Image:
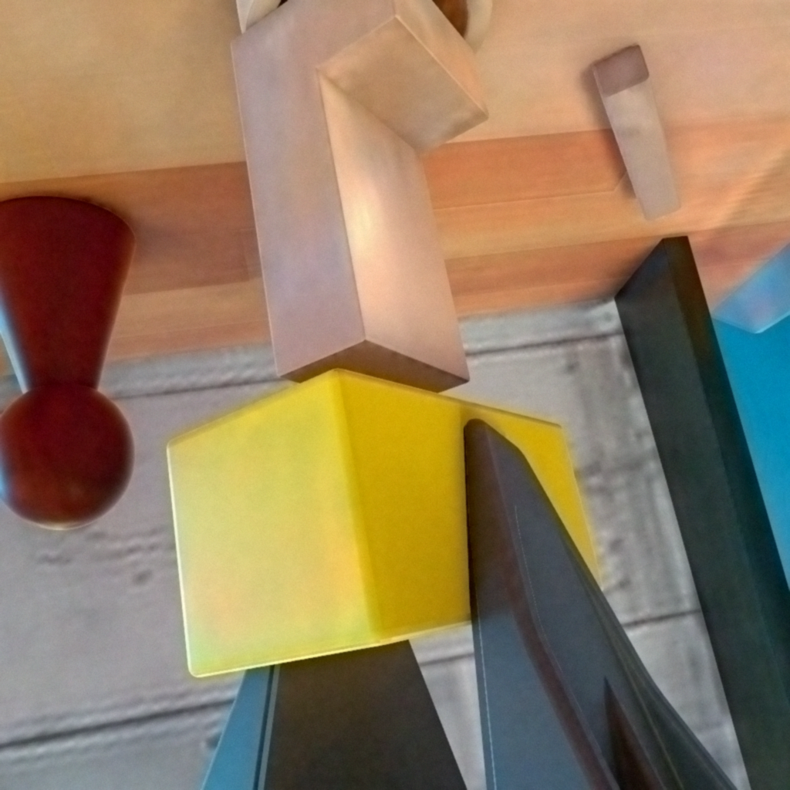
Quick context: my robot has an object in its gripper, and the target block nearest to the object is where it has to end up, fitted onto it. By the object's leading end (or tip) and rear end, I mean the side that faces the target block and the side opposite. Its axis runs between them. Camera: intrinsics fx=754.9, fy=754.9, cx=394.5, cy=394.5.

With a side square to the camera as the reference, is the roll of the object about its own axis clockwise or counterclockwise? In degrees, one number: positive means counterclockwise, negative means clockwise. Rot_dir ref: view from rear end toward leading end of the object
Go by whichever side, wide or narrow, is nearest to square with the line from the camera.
33.4
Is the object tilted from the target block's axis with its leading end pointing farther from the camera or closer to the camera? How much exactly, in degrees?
closer, 0.7 degrees
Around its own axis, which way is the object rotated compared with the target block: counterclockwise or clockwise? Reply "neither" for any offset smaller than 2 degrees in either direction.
counterclockwise
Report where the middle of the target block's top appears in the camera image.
(383, 380)
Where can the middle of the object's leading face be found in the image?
(392, 430)
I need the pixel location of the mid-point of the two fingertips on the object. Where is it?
(407, 465)
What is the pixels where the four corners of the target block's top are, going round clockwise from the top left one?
(276, 379), (368, 340), (476, 381), (395, 410)
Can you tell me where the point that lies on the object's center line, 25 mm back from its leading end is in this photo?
(425, 605)
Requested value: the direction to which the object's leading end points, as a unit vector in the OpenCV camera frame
[-0.18, -0.94, 0.29]
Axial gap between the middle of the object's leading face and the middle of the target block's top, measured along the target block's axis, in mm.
7.3 mm
